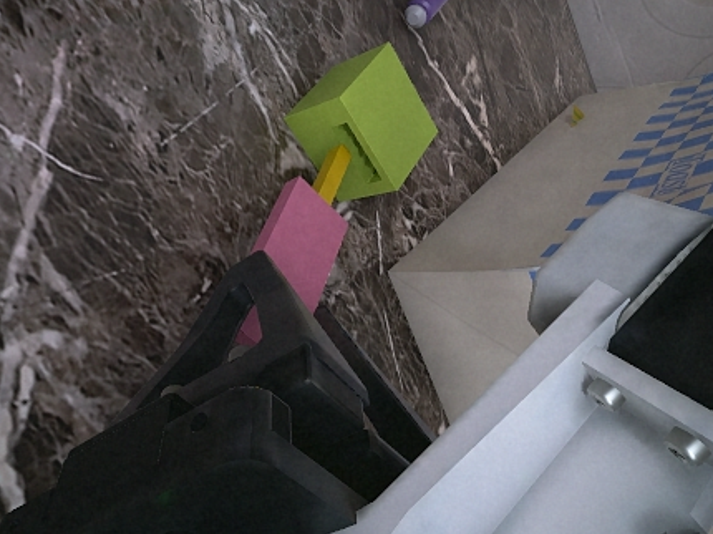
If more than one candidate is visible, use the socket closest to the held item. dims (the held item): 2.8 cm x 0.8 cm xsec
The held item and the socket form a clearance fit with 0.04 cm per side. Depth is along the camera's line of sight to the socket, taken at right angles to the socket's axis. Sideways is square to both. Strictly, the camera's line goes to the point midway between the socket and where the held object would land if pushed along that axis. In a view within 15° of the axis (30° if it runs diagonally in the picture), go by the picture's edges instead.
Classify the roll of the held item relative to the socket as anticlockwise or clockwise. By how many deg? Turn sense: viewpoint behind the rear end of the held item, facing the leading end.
6° anticlockwise
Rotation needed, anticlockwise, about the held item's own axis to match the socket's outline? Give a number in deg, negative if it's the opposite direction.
-6
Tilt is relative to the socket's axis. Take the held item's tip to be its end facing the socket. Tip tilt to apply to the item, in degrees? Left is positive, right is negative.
-11°
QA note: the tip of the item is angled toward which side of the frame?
Left
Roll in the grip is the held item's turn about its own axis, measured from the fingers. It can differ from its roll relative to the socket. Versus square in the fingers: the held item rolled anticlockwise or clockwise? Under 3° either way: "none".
anticlockwise
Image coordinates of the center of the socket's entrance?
[357, 154]
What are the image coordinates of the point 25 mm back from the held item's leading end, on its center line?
[323, 192]
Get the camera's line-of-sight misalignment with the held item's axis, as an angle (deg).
45
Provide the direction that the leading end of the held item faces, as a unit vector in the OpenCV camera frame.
[0.32, -0.75, 0.57]
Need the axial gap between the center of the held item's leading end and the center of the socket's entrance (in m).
0.0014
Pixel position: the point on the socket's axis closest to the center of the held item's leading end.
[355, 156]
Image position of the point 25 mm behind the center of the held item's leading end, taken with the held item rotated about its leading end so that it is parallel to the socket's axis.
[311, 186]
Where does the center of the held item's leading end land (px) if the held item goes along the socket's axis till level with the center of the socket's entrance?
[343, 146]
